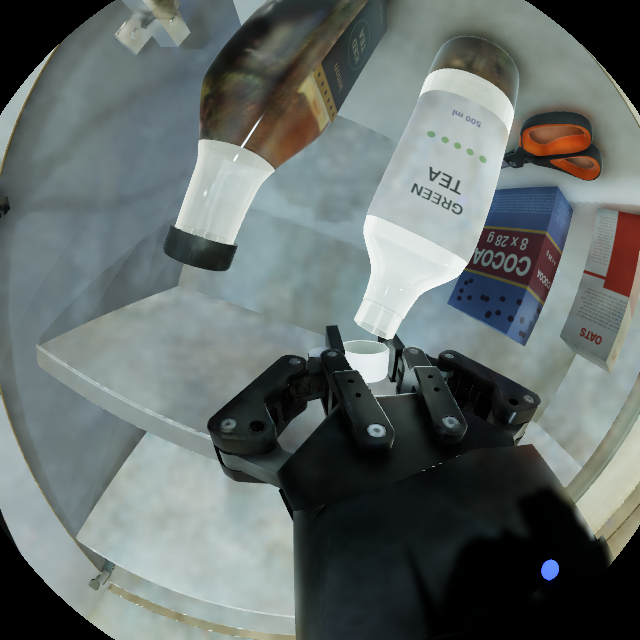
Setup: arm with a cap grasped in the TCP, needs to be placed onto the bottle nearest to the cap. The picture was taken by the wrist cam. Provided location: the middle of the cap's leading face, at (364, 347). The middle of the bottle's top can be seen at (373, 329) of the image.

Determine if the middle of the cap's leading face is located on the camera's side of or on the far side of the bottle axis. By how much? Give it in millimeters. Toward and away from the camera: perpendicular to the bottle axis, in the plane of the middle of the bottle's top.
Unclear from this view: somewhere between 5.0 mm to the camera's side and 9.0 mm to the far side. A closer look or another angle would help.
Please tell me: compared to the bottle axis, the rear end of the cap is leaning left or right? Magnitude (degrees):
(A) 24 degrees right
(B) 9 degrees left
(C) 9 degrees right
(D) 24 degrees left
A
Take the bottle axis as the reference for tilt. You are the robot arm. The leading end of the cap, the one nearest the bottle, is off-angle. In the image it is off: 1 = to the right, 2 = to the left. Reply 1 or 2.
2
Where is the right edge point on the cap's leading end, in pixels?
(389, 349)
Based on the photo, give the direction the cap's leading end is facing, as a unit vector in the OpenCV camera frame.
[0.00, -0.98, -0.19]
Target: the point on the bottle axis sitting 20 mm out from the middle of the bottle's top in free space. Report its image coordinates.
(358, 358)
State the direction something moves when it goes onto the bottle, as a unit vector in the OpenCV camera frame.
[0.40, -0.88, -0.24]
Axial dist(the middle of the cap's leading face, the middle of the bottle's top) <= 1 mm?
No
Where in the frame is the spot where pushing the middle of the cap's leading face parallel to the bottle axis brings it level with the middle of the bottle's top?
(373, 329)
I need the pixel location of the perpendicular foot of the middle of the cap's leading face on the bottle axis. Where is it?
(364, 347)
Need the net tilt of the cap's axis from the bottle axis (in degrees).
24 degrees
